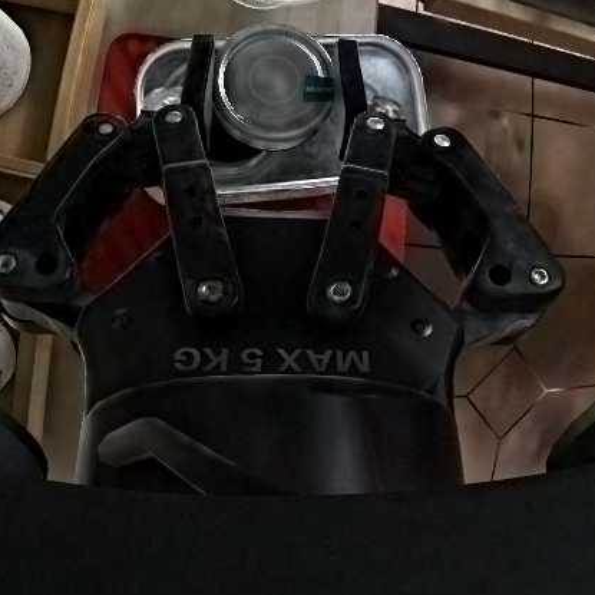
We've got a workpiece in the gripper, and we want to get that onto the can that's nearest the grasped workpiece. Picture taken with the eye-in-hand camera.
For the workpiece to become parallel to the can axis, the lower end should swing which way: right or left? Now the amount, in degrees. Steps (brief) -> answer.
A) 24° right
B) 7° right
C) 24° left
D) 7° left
Lower end at [271, 93]
10 mm back along its center line: [273, 82]
If it were straight, that would be at [277, 86]
The difference has a component of 3.6 px left
At about 2.89 px/mm, that's 3.6 / 2.89 = 1.2 mm
Its rear end leans asin(1.2 / 10) = 7° that way, so its lower end points right
Answer: D

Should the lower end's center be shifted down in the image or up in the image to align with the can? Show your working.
Lower end at [271, 93], can at [228, 109]
Gap along the axis ≈ 5.6 mm
Pushed straight on, it lands at [268, 96]
Its miss has a component of 15.0 px up in the image
Scale that way ≈ 2.71 px/mm
Offset = 15.0 / 2.71 = 5.5 mm
Answer: down

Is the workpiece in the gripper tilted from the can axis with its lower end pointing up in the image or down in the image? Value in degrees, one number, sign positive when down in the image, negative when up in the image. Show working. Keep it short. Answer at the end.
Lower end at [271, 93]
10 mm back along its center line: [273, 82]
If it were straight, that would be at [277, 86]
The difference has a component of 3.7 px up in the image
At about 2.87 px/mm, that's 3.7 / 2.87 = 1.3 mm
Its rear end leans asin(1.3 / 10) = 7° that way, so its lower end points down in the image
Answer: 7

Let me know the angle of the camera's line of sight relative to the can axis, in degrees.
14

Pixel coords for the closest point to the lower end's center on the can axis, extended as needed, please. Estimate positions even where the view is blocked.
[230, 106]
